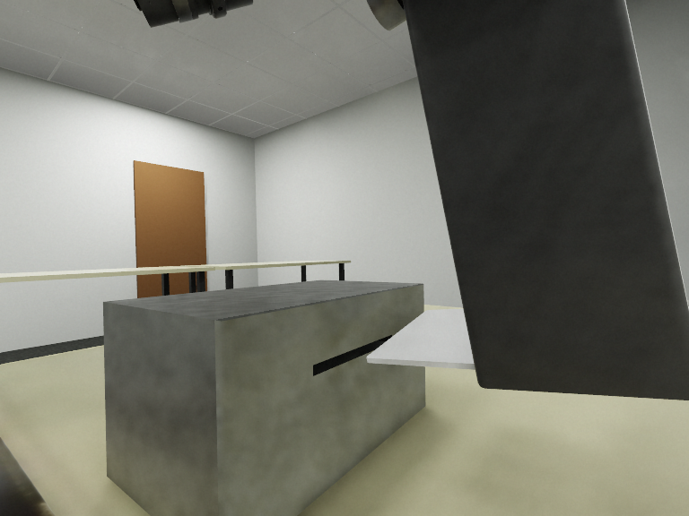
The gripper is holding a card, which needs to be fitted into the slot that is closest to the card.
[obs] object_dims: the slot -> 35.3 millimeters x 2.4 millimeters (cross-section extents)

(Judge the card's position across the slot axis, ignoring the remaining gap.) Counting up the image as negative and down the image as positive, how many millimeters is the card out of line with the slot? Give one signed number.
-6.5 mm
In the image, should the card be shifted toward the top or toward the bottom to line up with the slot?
Toward the bottom
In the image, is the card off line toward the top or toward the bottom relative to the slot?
Toward the top
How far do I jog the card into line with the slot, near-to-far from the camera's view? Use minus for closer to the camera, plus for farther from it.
-2.5 mm
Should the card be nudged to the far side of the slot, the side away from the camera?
No
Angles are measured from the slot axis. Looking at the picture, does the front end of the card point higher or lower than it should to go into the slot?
lower
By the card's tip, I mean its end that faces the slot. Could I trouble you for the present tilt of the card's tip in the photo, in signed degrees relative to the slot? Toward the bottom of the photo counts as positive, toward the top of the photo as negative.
+6.2°
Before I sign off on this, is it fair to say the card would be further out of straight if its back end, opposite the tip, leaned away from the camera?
No
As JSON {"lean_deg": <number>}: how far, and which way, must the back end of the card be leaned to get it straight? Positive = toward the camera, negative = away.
{"lean_deg": -2.0}
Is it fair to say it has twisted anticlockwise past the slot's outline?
Yes
